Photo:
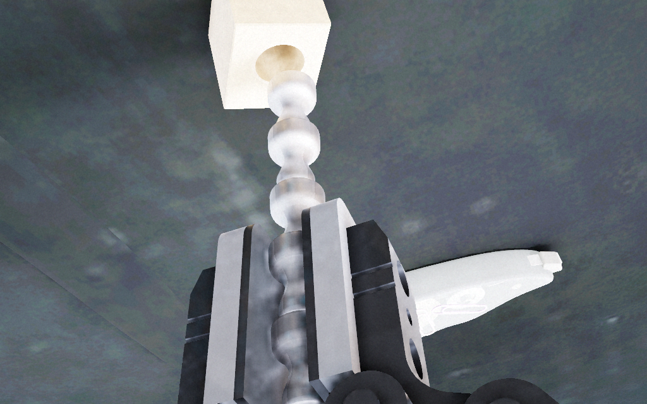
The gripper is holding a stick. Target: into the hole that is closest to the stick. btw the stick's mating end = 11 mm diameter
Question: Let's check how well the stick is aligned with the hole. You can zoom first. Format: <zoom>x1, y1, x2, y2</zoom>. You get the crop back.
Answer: <zoom>170, 0, 450, 280</zoom>
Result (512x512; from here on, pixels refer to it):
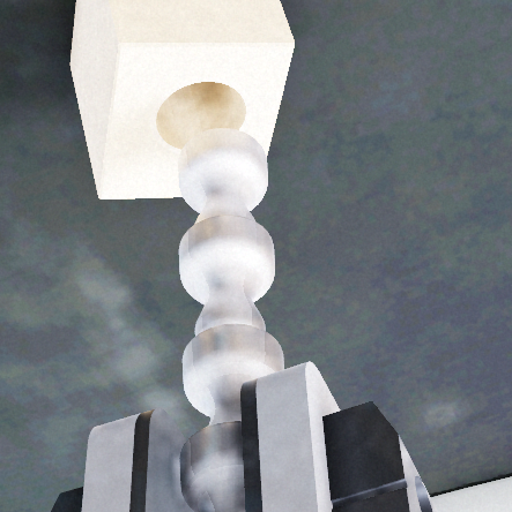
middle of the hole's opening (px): (201, 117)
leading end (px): (222, 161)
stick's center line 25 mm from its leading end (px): (229, 304)
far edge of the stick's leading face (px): (231, 194)
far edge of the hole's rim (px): (210, 148)
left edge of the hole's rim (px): (156, 129)
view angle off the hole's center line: 44.2°
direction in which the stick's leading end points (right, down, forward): [-0.06, -0.73, 0.68]
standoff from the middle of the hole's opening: 9.9 mm
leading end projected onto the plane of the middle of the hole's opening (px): (206, 107)
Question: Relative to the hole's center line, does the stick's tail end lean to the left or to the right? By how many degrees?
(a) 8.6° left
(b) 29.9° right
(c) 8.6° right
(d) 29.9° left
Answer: a
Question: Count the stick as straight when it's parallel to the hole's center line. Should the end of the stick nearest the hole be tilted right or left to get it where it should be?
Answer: left
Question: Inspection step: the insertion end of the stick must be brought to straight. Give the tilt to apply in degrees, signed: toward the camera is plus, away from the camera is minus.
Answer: 7.8°
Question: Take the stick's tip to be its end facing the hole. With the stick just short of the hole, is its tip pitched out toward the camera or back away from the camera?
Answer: Back away from the camera
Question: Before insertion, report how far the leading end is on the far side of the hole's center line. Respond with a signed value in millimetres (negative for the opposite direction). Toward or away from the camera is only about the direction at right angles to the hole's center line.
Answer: -1.4
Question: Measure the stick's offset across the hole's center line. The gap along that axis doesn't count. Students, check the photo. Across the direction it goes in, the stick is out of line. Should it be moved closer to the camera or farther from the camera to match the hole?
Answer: Farther
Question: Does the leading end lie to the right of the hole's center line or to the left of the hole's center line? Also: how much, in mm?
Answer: 1.0 mm right
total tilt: 11.6°
